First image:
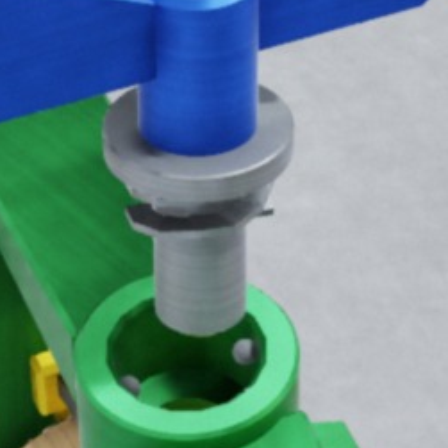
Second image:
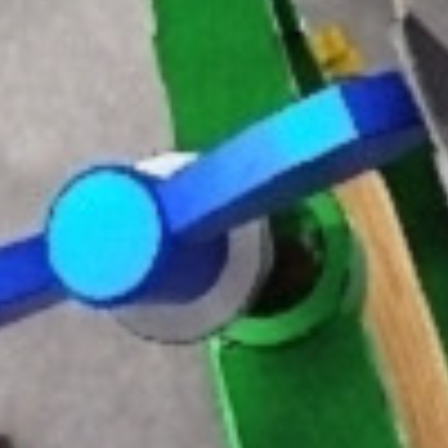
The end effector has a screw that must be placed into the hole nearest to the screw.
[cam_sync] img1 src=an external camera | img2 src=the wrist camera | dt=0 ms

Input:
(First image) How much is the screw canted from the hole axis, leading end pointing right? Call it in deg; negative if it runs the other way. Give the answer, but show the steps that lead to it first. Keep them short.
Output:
Leading end at (200, 315)
30 mm back along its center line: (197, 125)
If it were straight, that would be at (195, 153)
The difference has a component of 3.7 px right
At about 8.03 px/mm, that's 3.7 / 8.03 = 0.5 mm
Its back end leans asin(0.5 / 30) = 1° that way, so its leading end points left
So: -1

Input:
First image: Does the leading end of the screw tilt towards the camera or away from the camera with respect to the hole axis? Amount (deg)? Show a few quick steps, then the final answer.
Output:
Leading end at (200, 315)
30 mm back along its center line: (197, 125)
If it were straight, that would be at (195, 153)
The difference has a component of 30.9 px away from the camera
At about 5.64 px/mm, that's 30.9 / 5.64 = 5.5 mm
Its back end leans asin(5.5 / 30) = 11° that way, so its leading end points towards the camera
So: Towards, 11 deg

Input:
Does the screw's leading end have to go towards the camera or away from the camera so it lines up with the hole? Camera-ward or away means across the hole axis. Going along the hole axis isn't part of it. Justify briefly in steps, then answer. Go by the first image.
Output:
The first image: leading end at (200, 315), hole at (186, 350)
The second image: leading end at (239, 253), hole at (260, 249)
Let g be the gap along the axis, d the offset away from the first image's camera, and s the offset to the right in the first image
s ≈ 2.0 mm
In the first image it looks 4.5 mm out along the axis: 0.66 g + 0.75 d = 4.5
In the second image it looks 2.0 mm out along the axis: 0.32 g - 0.6 d + 0.73 s = 2.0
Solving: g = 4.9 mm, d = 1.7 mm
So: Towards

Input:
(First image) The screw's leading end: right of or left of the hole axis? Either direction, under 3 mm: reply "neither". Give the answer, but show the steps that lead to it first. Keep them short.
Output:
Leading end at (200, 315), hole at (186, 350)
Gap along the axis ≈ 4.9 mm
Pushed straight in, it lands at (201, 340)
Its miss has a component of 15.2 px right
Scale that way ≈ 7.55 px/mm
Offset = 15.2 / 7.55 = 2.0 mm
So: neither
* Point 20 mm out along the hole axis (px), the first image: (182, 246)
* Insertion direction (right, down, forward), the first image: [0.06, 0.66, 0.75]
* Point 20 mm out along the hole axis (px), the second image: (228, 217)
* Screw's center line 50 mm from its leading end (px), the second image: (112, 235)
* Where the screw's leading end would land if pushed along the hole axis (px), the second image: (247, 260)

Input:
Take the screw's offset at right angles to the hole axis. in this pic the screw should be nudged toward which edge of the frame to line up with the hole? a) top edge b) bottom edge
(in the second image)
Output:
a

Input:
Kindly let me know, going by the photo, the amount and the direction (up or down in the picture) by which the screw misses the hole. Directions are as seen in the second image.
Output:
Down, 1.5 mm
